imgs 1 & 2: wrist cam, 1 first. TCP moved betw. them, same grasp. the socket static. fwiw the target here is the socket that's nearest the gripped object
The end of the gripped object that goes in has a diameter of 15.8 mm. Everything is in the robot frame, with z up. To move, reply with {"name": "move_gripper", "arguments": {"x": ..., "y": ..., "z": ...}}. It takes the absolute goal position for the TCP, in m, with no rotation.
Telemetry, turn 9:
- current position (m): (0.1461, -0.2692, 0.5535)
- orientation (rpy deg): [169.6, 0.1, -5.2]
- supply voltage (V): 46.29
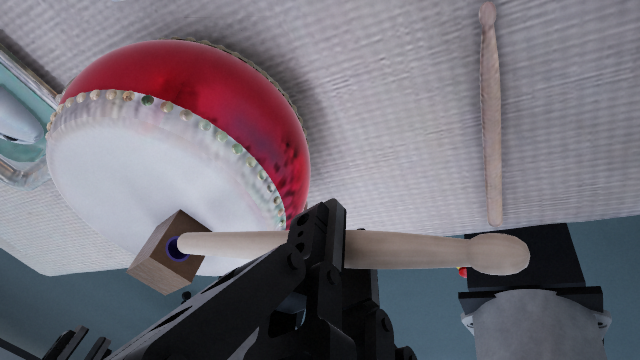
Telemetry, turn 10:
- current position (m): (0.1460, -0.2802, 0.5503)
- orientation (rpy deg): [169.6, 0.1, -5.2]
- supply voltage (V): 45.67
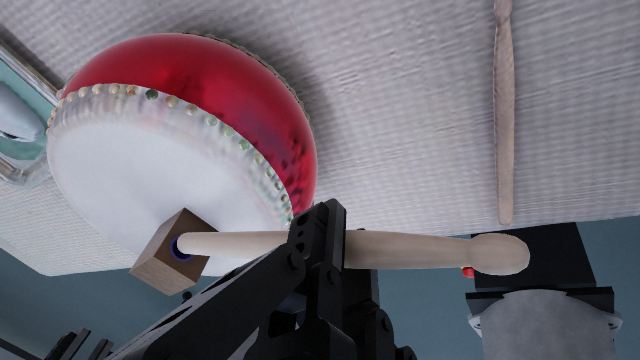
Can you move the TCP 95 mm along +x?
{"name": "move_gripper", "arguments": {"x": 0.2410, "y": -0.2802, "z": 0.5503}}
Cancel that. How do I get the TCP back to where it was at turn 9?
{"name": "move_gripper", "arguments": {"x": 0.1461, "y": -0.2692, "z": 0.5535}}
